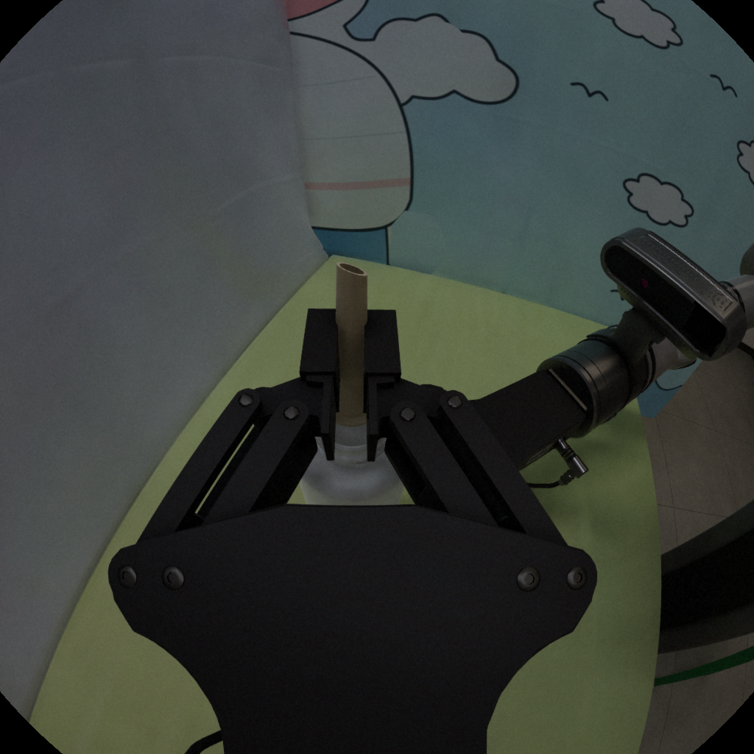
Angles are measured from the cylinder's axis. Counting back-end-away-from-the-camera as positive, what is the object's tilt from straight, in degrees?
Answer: -4 degrees
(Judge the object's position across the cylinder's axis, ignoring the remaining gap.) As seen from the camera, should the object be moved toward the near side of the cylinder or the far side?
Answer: near
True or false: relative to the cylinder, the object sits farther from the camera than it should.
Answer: True
